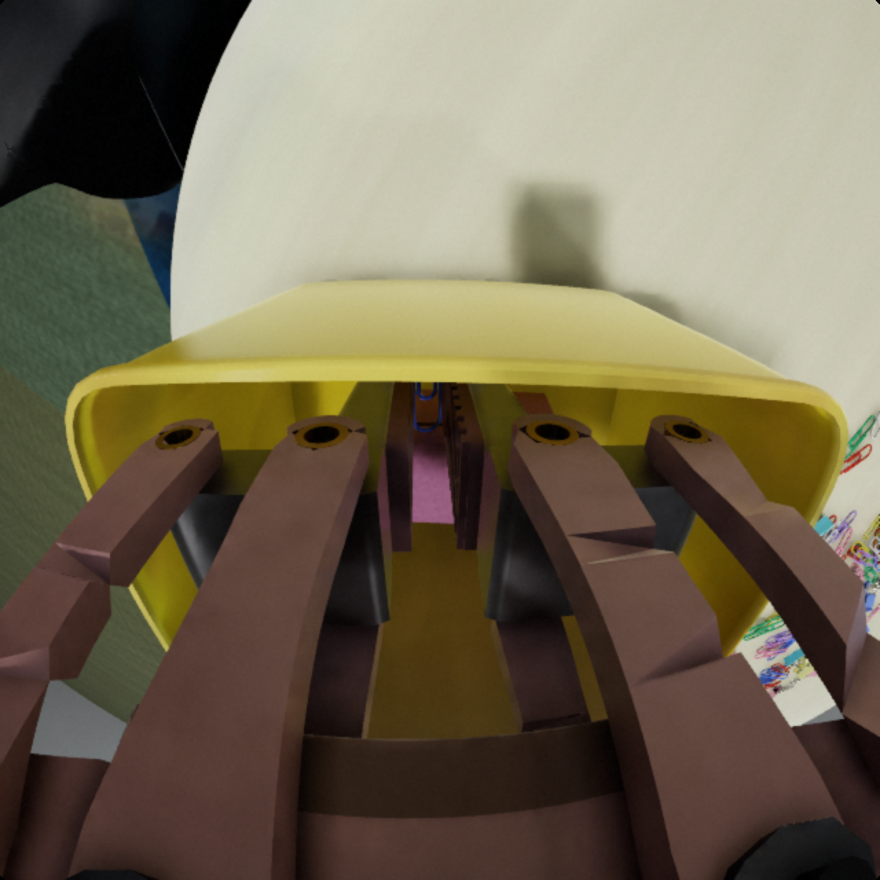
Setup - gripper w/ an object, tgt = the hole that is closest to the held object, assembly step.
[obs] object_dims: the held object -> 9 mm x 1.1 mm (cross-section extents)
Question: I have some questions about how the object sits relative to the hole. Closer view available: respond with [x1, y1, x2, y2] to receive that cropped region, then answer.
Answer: [360, 340, 500, 480]
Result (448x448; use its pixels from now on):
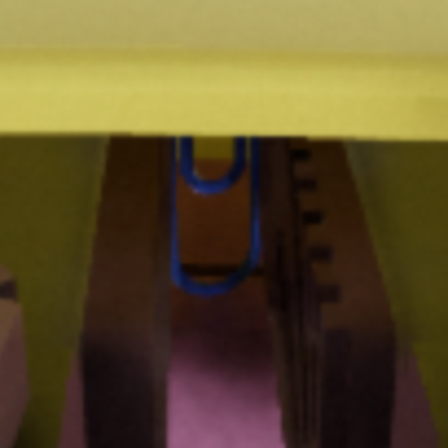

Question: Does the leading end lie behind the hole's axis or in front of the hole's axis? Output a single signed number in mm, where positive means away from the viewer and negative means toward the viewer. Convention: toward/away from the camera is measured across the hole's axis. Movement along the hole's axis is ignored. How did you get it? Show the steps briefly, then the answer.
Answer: Leading end at (214, 294), hole at (218, 270)
Gap along the axis ≈ 1.3 mm
Pushed straight in, it lands at (214, 307)
Its miss has a component of 36.8 px toward the viewer
Scale that way ≈ 5.03 px/mm
Offset = 36.8 / 5.03 = 7.3 mm
Final answer: -7.3

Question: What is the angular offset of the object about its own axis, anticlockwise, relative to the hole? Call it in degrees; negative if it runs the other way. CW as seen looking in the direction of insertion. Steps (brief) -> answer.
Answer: Across its leading end, its midline runs from (178, 301) to (249, 288)
Matched to the hole, that would run from (176, 293) to (252, 296)
So it's rolled about 26° anticlockwise
Final answer: 26

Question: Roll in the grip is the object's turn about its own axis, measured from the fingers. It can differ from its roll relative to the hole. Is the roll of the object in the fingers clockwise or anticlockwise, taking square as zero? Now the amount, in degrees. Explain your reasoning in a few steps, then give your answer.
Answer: Across its leading end, its midline runs from (178, 301) to (249, 288)
Square in the fingers, that would run from (176, 295) to (252, 294)
So it's rolled about 21° anticlockwise
Final answer: anticlockwise, 21°
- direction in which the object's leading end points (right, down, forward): [-0.01, 0.88, 0.47]
